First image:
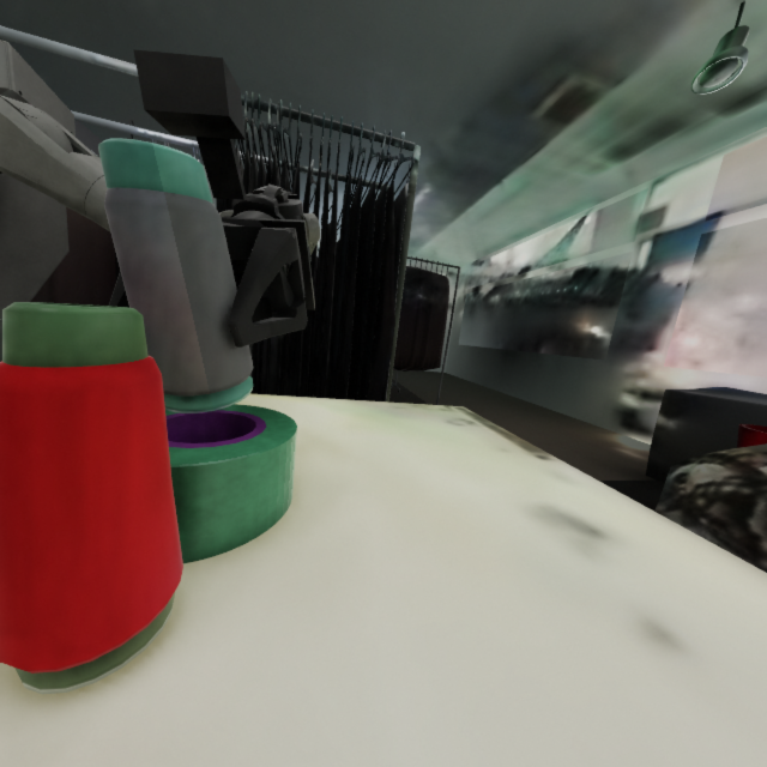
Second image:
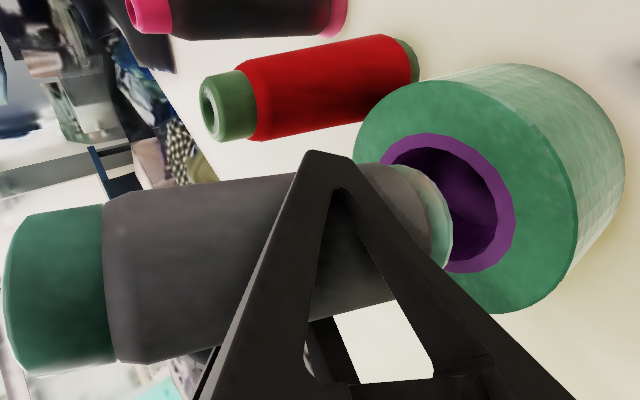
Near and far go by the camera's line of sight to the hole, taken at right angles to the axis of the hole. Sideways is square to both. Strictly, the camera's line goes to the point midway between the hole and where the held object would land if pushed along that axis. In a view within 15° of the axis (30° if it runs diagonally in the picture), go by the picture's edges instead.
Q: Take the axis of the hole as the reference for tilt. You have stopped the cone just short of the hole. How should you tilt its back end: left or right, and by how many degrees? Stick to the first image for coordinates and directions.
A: Right, 11°
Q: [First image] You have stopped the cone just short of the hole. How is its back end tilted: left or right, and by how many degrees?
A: Left, 11°
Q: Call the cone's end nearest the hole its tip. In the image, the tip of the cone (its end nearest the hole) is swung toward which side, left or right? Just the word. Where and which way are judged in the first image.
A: right
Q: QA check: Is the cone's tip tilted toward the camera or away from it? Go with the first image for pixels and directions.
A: The tip is tilted 12° away from the camera.
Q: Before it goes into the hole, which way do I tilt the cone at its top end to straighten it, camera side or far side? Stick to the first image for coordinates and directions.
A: Far side
